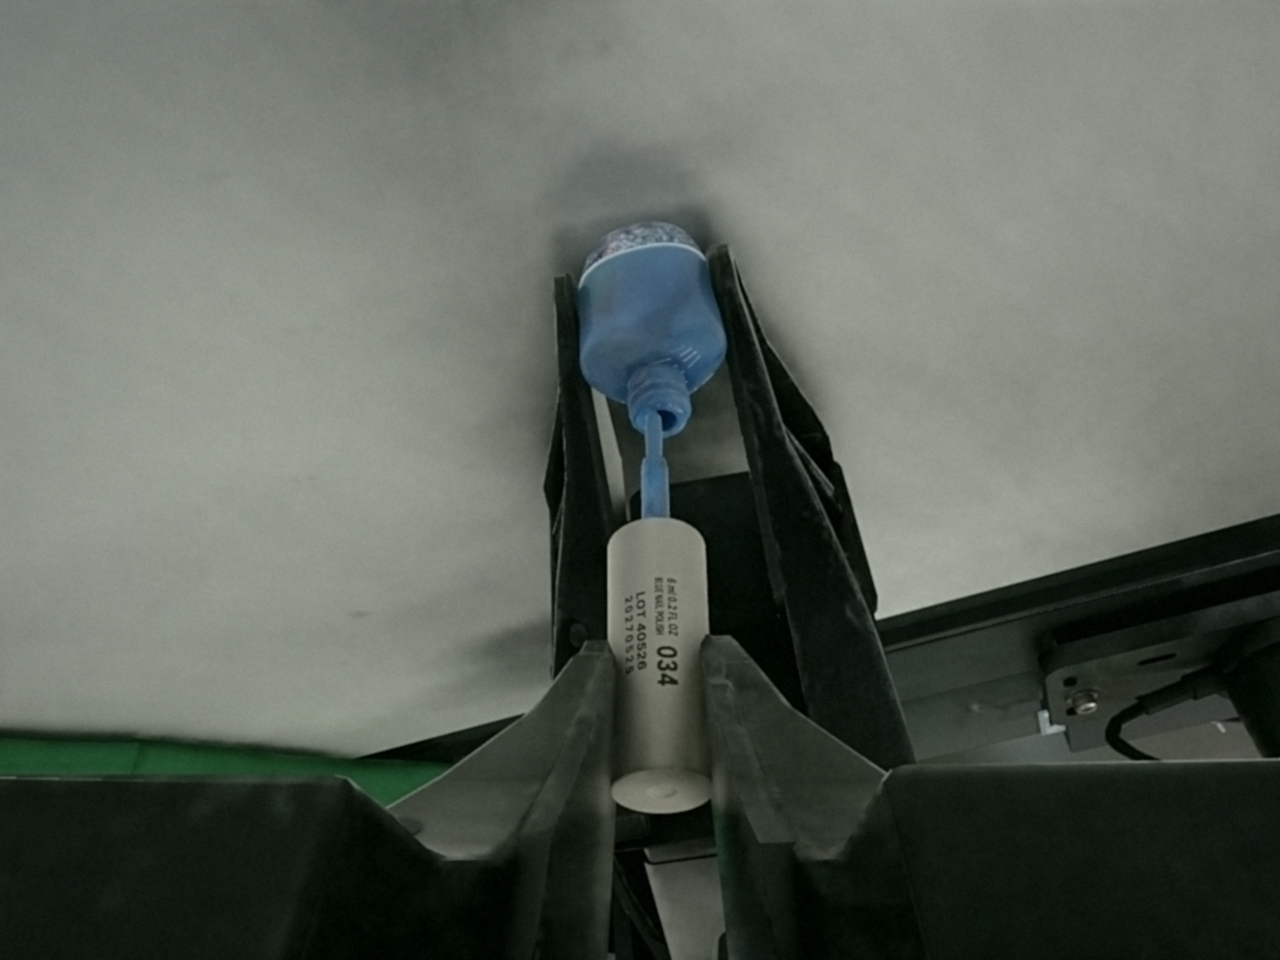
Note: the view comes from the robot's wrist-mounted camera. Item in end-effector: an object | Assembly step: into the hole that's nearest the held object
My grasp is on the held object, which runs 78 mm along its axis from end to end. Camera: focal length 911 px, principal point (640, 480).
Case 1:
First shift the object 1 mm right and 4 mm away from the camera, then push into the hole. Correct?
No. Swing the object's back end 4° right and 5° away from the camera, pivoting on its leading end. Then make that move, and guide it straight in.
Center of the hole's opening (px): (661, 421)
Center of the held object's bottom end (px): (653, 412)
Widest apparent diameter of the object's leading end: 14 px
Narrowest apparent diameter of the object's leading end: 10 px
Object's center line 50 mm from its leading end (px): (658, 625)
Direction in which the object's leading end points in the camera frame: [-0.01, -0.73, 0.68]
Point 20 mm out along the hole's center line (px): (671, 499)
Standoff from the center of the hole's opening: 2 mm
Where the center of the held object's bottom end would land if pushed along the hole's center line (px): (652, 407)
